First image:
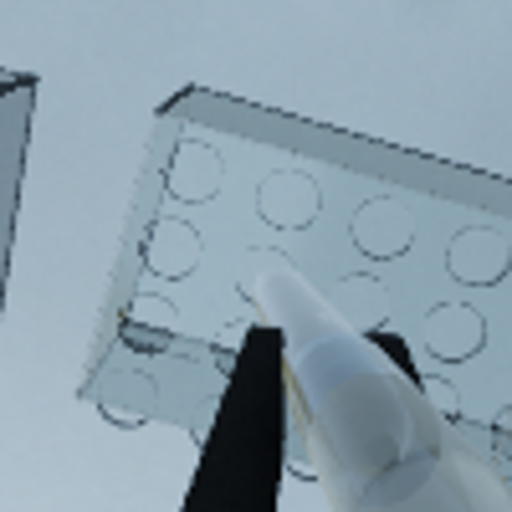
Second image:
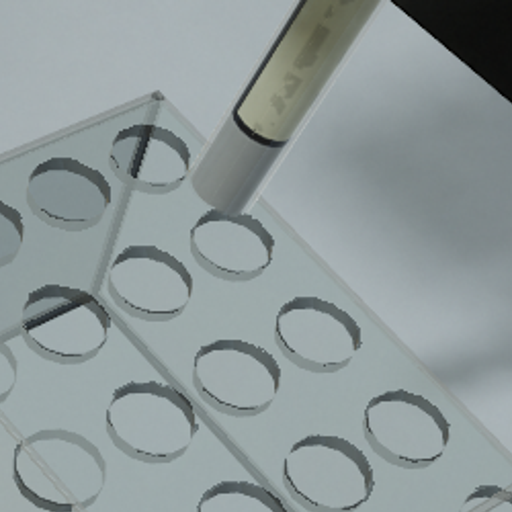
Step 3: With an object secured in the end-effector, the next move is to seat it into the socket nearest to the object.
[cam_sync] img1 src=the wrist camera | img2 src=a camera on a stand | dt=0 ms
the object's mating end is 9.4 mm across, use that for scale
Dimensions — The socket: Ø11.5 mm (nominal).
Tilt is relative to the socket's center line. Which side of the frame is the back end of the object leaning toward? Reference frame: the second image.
Right
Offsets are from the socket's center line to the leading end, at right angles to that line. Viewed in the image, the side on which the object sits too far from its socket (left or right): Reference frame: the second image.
Right
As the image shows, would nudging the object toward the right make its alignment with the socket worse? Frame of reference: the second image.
Yes
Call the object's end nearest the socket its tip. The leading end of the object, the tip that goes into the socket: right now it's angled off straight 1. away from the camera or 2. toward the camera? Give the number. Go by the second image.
2
